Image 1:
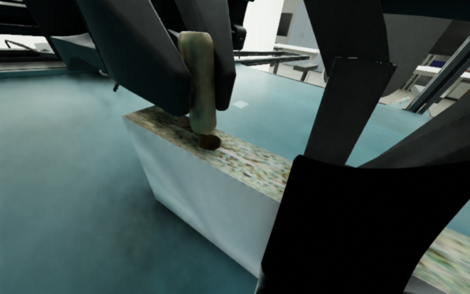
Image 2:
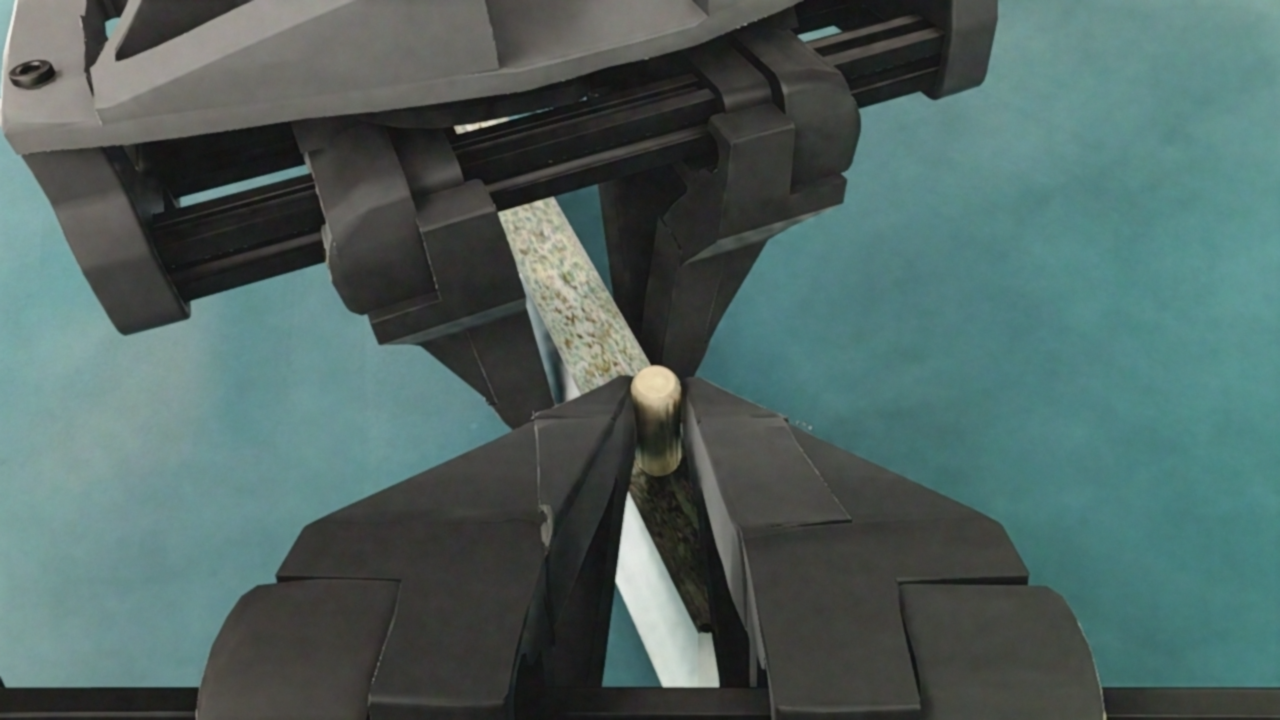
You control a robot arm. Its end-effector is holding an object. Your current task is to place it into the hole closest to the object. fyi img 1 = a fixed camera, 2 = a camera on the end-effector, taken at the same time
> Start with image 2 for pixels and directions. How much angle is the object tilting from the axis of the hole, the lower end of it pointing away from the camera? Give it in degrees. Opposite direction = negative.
6
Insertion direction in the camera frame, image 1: [-0.10, 0.78, 0.62]
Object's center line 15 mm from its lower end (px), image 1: (199, 79)
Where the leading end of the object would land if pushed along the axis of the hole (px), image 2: (658, 471)
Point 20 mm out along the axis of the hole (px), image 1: (209, 73)
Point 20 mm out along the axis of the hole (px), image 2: (654, 384)
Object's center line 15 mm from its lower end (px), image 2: (656, 414)
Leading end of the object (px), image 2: (658, 462)
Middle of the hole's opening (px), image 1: (209, 142)
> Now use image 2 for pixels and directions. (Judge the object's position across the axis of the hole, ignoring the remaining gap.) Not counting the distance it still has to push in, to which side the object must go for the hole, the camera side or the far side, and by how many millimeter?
To the far side, 3 mm.
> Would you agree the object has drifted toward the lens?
Yes
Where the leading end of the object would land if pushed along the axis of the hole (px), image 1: (204, 137)
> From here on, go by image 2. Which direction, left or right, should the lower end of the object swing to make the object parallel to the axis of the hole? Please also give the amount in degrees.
1 degree right
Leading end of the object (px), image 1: (204, 130)
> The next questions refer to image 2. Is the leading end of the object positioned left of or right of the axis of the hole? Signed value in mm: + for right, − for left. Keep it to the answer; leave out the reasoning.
0
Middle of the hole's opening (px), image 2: (658, 457)
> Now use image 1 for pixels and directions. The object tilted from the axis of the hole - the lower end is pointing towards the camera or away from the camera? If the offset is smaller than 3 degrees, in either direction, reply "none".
Towards
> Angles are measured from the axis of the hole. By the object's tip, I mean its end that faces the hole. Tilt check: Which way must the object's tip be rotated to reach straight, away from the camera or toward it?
The tip must be rotated 5° away from the camera.
